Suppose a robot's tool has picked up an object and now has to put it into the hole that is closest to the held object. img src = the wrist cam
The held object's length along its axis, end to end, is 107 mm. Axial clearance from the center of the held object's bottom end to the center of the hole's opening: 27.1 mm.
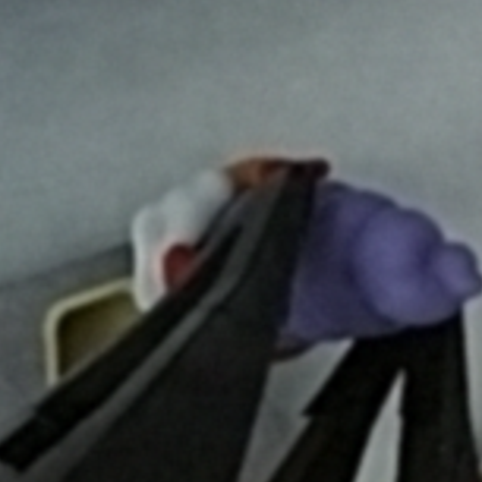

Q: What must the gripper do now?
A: Tilt the object's back end 8° toward the top of the picture, pivoting on its leading end. Shift the object 16.1 mm to the left and 28.8 mm toward the bottom of the picture. Then guide it straight in.
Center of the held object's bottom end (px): [199, 257]
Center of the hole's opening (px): [120, 357]
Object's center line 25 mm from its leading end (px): [230, 258]
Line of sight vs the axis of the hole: 11°
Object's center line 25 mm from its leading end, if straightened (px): [229, 244]
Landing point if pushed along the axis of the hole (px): [173, 268]
